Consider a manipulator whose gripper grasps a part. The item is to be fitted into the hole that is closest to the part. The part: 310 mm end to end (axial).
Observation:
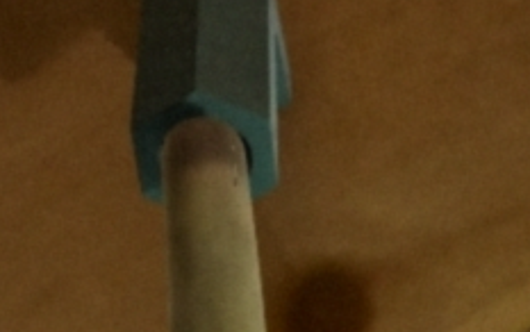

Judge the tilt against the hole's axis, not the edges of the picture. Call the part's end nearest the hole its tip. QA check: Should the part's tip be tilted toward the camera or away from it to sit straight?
The tip should be tilted 3° away from the camera.
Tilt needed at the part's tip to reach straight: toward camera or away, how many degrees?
Away, 3°
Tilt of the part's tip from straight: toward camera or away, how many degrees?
Toward, 3°
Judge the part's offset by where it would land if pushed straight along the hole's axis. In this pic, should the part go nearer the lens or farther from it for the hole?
Farther
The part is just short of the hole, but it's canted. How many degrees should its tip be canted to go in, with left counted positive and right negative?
-4°
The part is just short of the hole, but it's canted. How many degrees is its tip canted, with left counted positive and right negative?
+4°
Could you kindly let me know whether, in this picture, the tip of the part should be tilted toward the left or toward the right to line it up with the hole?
The tip should be tilted toward the right.
